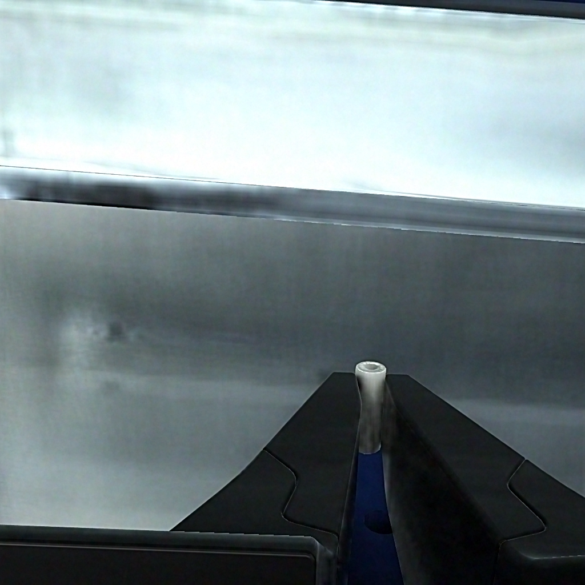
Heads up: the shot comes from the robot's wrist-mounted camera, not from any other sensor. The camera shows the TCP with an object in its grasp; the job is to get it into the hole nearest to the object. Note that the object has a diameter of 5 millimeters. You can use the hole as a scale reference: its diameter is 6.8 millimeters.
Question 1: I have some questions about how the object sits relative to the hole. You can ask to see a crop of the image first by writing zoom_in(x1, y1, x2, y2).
zoom_in(210, 265, 530, 585)
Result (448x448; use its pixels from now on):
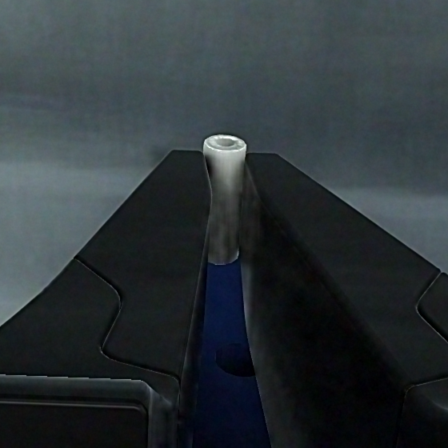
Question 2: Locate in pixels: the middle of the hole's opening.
[240, 359]
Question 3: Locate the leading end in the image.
[218, 254]
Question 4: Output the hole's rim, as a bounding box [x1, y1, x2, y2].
[214, 343, 267, 376]
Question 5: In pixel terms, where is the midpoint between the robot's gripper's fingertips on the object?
[212, 192]
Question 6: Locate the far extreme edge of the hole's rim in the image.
[241, 343]
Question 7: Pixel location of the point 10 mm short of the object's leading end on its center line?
[222, 181]
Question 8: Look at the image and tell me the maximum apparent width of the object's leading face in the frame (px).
40
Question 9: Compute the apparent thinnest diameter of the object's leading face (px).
21
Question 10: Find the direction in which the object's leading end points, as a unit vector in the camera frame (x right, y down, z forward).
[-0.02, 0.95, 0.31]
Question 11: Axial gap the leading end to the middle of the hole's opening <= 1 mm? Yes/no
No
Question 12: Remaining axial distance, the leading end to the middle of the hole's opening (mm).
16.6 mm
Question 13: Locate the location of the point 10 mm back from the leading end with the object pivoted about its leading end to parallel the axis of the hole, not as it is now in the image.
[222, 180]
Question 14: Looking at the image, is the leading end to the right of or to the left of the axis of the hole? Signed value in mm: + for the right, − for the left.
-3.7
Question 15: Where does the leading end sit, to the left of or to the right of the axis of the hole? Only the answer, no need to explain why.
Left
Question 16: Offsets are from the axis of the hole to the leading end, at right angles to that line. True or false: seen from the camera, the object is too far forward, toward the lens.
True
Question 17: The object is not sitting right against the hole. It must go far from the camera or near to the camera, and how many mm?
Far from the camera, by 2.5 mm.
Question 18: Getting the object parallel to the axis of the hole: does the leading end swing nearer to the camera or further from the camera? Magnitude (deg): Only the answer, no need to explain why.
1° nearer
